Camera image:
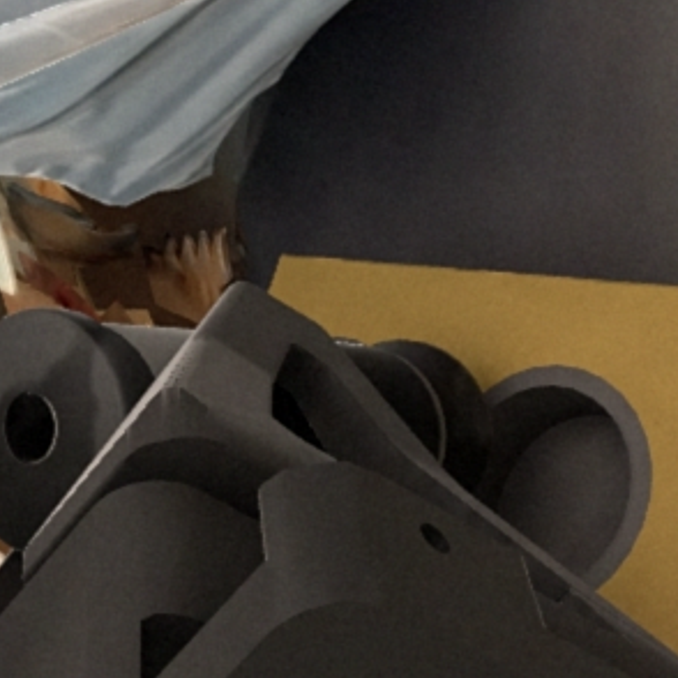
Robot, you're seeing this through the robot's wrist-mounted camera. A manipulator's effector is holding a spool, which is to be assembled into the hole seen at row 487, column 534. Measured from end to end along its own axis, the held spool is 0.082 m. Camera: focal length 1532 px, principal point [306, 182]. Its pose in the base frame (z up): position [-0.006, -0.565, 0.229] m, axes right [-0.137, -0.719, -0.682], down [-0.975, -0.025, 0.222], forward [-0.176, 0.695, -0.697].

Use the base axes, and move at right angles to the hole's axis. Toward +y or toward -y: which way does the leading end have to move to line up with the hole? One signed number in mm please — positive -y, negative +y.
+19.3

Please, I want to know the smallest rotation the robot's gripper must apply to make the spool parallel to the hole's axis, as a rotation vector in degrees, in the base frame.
[-6, 17, 5]

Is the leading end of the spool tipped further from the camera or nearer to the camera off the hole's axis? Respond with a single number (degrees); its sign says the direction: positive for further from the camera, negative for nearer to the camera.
+12.2

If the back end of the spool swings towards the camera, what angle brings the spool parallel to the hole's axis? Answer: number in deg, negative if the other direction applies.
-12.2

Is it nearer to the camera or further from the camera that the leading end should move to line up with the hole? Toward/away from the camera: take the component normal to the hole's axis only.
nearer

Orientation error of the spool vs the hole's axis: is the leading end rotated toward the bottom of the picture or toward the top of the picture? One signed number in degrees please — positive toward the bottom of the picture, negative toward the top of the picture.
-14.4

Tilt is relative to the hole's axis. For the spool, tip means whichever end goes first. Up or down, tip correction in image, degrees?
Down 14.4°

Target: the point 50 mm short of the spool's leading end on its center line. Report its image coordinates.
[210, 432]

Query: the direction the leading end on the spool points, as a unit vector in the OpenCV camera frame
[0.58, 0.14, 0.80]

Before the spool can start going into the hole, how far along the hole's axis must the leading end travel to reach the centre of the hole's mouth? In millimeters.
6.5 mm

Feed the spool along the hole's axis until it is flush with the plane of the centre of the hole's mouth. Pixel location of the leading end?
[439, 449]
